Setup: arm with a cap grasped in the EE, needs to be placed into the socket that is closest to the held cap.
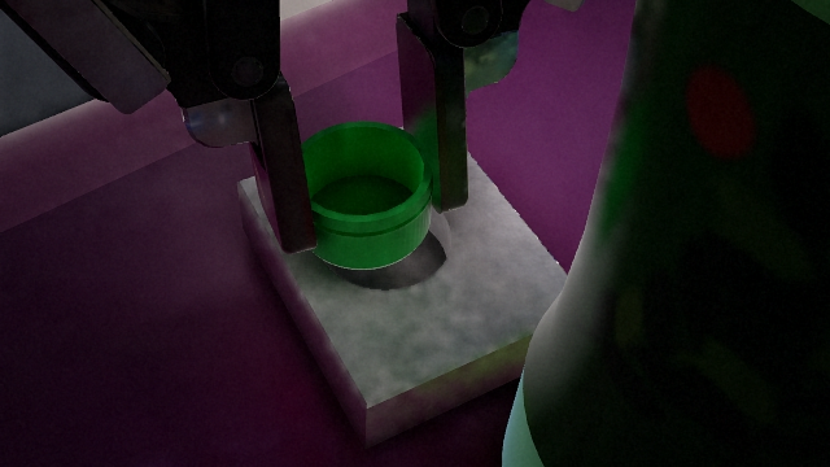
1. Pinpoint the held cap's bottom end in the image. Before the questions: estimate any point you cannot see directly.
(364, 222)
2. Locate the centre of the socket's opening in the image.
(383, 235)
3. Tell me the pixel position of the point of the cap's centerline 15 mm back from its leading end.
(361, 173)
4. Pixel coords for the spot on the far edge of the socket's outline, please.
(385, 185)
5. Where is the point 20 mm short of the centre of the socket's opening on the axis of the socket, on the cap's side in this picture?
(386, 172)
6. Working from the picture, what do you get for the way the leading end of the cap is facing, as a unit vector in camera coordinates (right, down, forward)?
[0.00, 0.66, 0.75]
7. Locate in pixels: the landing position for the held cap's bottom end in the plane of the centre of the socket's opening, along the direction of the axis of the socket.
(363, 231)
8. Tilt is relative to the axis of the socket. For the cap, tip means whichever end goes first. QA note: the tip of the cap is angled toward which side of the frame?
Right
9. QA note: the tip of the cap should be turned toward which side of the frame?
Left
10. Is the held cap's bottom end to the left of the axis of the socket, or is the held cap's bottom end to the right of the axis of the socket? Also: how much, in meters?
Left, 0.0044 m
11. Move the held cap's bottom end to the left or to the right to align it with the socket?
Right
